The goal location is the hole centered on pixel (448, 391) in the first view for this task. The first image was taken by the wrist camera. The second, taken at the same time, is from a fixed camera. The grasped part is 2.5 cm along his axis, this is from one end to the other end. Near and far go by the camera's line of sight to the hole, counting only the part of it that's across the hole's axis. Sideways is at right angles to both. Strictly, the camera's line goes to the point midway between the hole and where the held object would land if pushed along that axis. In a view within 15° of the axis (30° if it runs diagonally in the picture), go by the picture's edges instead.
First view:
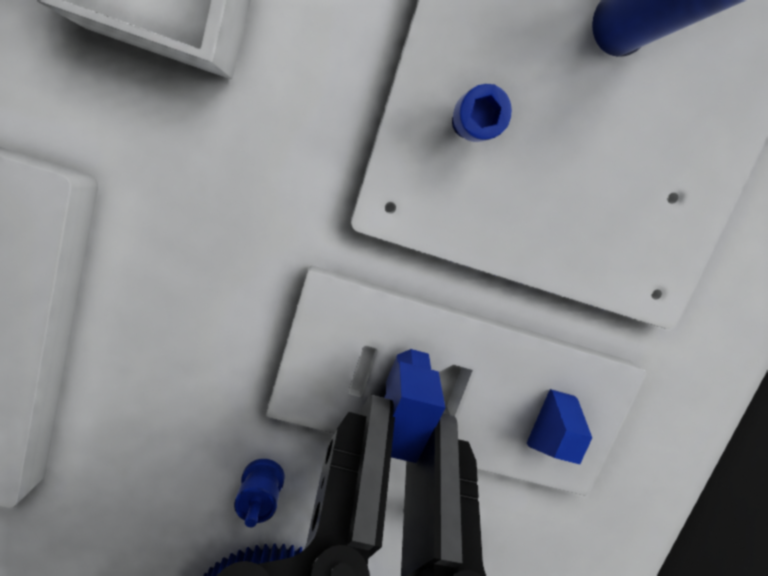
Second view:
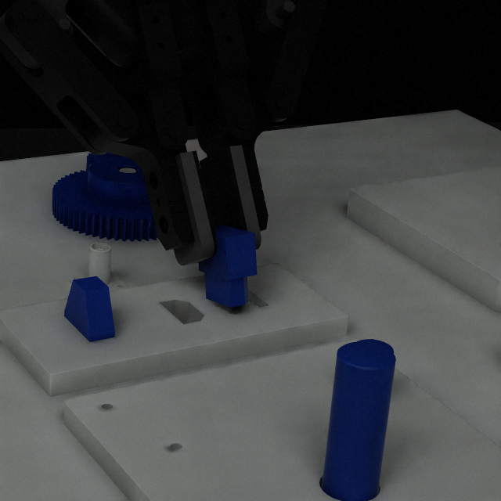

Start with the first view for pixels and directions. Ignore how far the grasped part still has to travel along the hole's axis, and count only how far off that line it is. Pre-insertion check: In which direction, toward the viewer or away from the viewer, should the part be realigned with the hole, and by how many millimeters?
Away from the viewer, 12.9 mm
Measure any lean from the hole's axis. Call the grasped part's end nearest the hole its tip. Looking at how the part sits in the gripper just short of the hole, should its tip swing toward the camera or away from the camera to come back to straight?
Its tip should swing 11° away from the camera.
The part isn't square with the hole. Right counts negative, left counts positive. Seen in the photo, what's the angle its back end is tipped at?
8°
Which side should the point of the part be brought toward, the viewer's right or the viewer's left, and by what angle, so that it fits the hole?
The viewer's left, 8°
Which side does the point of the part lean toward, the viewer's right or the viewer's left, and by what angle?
The viewer's right, 8°
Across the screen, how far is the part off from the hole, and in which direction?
10.6 mm to the left
